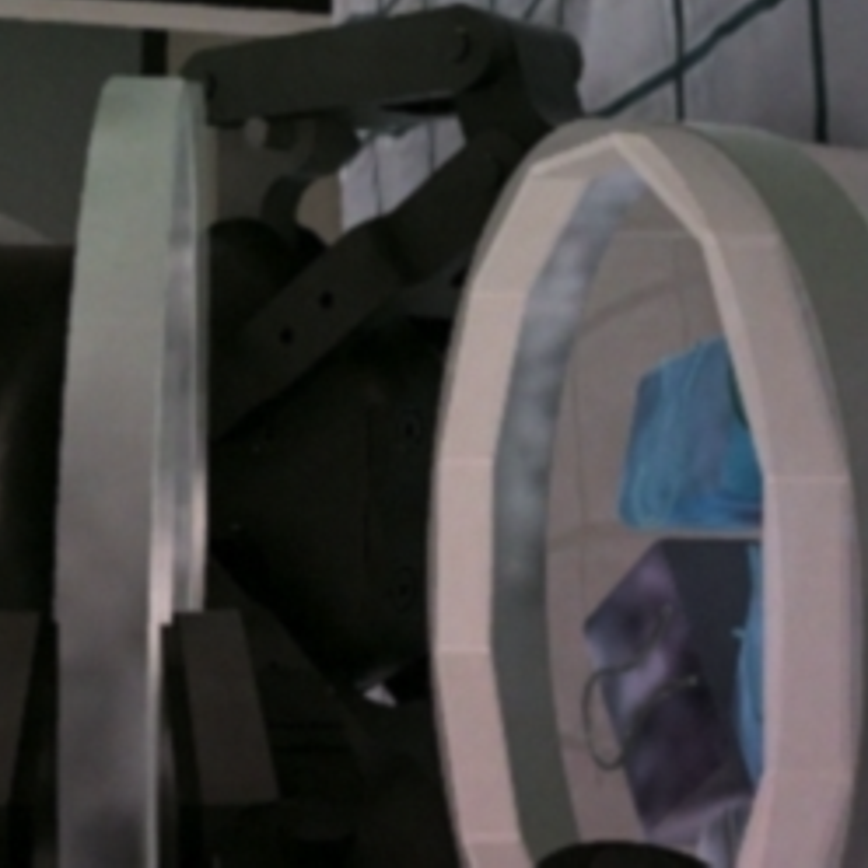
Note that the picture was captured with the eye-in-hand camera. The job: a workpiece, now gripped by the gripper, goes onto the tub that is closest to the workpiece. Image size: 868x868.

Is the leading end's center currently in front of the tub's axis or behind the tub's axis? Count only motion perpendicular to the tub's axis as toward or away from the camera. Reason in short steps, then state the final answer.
Leading end at (192, 561), tub at (566, 573)
Gap along the axis ≈ 39.1 mm
Pushed straight on, it lands at (542, 568)
Its miss has a component of 23.9 px away from the viewer
Scale that way ≈ 3.3 px/mm
Offset = 23.9 / 3.3 = 7.2 mm
=> behind
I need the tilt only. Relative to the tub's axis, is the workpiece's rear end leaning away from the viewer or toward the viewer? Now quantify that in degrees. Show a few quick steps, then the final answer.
If it were straight, the workpiece would be seen about 80° from end-on
It's seen about 92° from end-on
Its rear end leans 92 - 80 = 12° away from the viewer, so its leading end points toward the viewer
=> 12° away
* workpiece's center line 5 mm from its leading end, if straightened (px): (145, 560)
